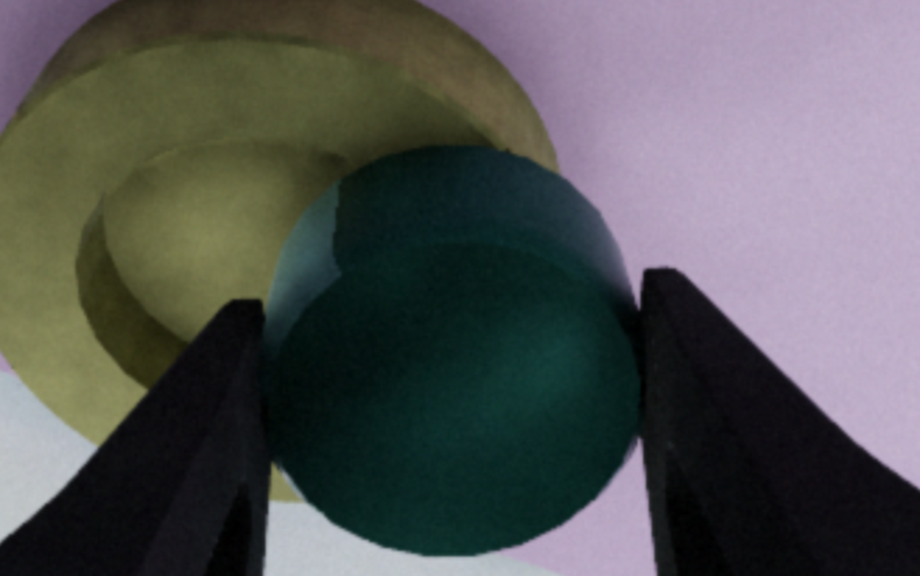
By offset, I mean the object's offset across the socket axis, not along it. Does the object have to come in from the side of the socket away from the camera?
No
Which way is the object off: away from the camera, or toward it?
toward
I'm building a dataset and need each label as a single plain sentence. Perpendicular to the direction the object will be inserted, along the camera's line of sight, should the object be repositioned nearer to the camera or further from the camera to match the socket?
It should be repositioned further from the camera.
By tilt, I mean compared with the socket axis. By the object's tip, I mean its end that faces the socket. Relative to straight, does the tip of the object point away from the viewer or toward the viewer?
away
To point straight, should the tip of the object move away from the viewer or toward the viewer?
toward
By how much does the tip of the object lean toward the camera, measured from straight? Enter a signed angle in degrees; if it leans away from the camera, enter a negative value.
-10°
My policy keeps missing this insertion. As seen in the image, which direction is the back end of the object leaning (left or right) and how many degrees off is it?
Right, 3 degrees
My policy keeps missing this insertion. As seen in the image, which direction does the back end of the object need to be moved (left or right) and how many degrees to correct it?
Left, 3 degrees
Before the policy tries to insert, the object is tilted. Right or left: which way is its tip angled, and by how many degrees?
Left, 3 degrees
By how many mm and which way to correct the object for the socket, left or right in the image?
17.8 mm left
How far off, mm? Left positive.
-17.8 mm
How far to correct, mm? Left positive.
17.8 mm
